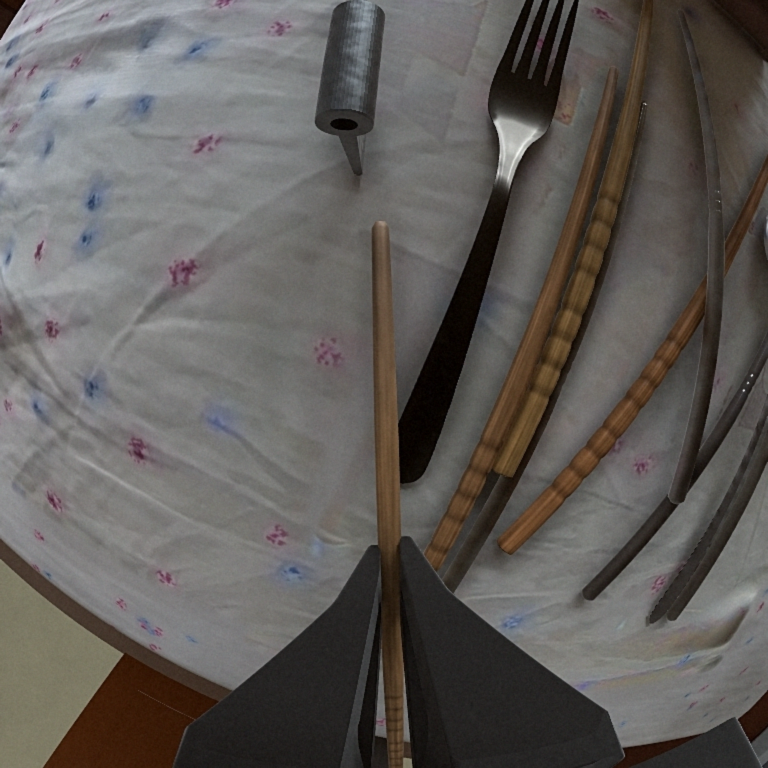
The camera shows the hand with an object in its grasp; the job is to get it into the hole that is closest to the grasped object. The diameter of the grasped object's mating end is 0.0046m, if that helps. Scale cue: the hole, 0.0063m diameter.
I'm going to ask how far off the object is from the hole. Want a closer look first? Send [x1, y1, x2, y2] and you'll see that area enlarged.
[250, 110, 580, 440]
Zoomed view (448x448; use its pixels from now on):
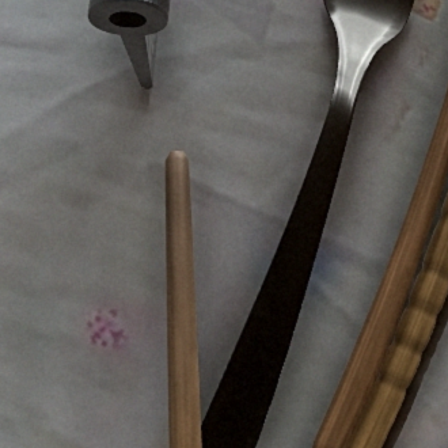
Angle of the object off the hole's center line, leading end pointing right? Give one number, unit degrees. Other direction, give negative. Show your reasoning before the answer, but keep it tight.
Leading end at (176, 152)
30 mm back along its center line: (182, 332)
If it were straight, that would be at (163, 332)
The difference has a component of 18.8 px right
At about 6.03 px/mm, that's 18.8 / 6.03 = 3.1 mm
Its rear end leans asin(3.1 / 30) = 6° that way, so its leading end points left
Answer: -6
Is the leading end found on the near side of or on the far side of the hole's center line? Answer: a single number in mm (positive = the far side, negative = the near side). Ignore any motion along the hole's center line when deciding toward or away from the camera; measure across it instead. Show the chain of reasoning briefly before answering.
Leading end at (176, 152), hole at (127, 19)
Gap along the axis ≈ 23.2 mm
Pushed straight in, it lands at (186, 28)
Its miss has a component of 4.5 px to the far side
Scale that way ≈ 2.5 px/mm
Offset = 4.5 / 2.5 = 1.8 mm
Answer: 1.8
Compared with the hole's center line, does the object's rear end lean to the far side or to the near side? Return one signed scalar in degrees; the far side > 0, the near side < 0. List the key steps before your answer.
Leading end at (176, 152)
30 mm back along its center line: (182, 332)
If it were straight, that would be at (163, 332)
The difference has a component of 0.3 px to the far side
At about 0.76 px/mm, that's 0.3 / 0.76 = 0.4 mm
Its rear end leans asin(0.4 / 30) = 1° that way, so its leading end points to the near side
Answer: 1
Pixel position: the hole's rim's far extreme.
(127, 27)
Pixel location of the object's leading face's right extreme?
(188, 152)
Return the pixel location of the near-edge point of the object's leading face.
(177, 149)
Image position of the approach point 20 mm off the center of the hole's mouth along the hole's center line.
(116, 127)
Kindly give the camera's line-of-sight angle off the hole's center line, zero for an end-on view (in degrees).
63
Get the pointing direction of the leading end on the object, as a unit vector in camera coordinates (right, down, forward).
[-0.03, -0.98, -0.20]
